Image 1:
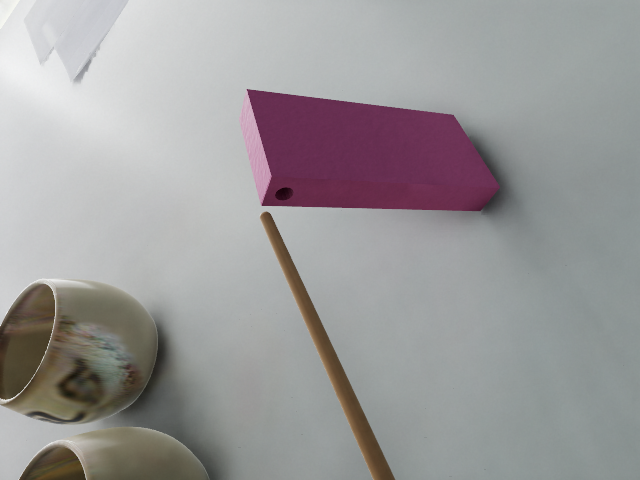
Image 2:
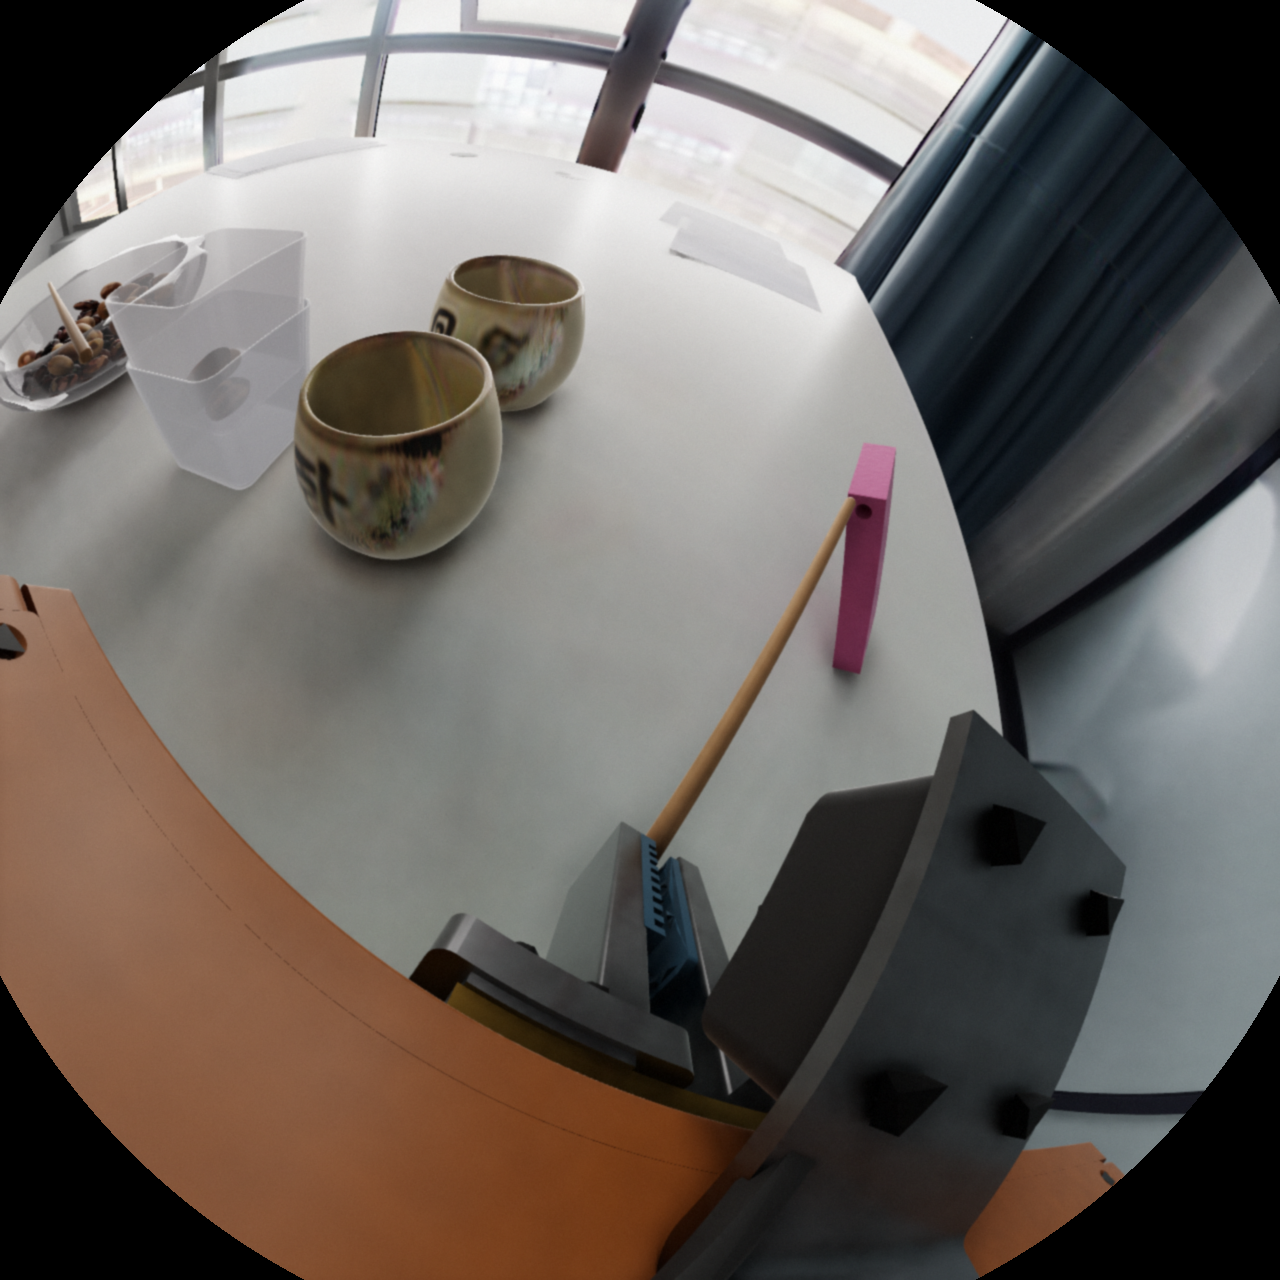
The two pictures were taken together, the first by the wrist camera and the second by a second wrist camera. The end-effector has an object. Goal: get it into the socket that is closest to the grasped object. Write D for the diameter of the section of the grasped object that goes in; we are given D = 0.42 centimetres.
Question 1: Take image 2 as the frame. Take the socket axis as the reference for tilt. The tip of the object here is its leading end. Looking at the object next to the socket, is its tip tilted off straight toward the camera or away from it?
Its tip is tilted off toward the camera.
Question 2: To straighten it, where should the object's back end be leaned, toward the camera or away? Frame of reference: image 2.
It should be leaned toward the camera.
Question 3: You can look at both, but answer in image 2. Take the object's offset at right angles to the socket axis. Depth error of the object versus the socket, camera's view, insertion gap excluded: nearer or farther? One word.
nearer
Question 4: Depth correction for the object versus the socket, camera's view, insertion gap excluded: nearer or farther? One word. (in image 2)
farther
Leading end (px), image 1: [263, 212]
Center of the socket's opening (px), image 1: [284, 194]
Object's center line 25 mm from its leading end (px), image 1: [295, 283]
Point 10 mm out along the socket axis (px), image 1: [291, 218]
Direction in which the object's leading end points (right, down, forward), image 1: [-0.41, -0.85, 0.32]
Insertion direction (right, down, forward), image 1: [-0.26, -0.78, 0.57]
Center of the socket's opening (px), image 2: [863, 511]
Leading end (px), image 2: [851, 499]
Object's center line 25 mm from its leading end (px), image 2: [824, 554]
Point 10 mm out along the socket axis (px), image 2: [859, 527]
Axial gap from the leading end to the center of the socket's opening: 4.6 mm
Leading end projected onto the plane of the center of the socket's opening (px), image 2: [853, 492]
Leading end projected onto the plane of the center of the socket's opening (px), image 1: [260, 201]
